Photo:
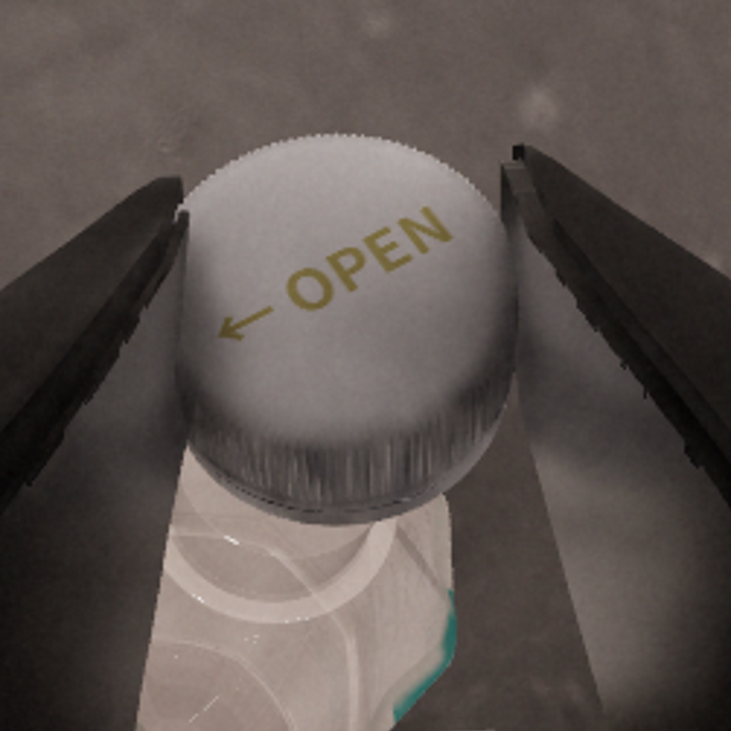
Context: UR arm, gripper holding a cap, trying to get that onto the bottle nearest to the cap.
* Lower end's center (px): [339, 369]
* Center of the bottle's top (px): [286, 452]
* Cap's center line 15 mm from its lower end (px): [330, 275]
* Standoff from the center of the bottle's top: 31.4 mm
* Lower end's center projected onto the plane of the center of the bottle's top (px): [288, 499]
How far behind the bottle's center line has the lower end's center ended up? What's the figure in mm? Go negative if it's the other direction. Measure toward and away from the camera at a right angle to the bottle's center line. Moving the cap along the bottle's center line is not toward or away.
-5.2
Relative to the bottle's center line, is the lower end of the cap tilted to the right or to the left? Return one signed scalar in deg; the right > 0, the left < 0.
+13
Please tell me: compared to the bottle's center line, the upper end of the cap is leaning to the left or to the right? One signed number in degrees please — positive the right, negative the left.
-13
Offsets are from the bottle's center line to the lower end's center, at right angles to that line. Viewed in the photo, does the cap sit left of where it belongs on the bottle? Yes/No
No
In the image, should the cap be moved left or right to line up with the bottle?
Left
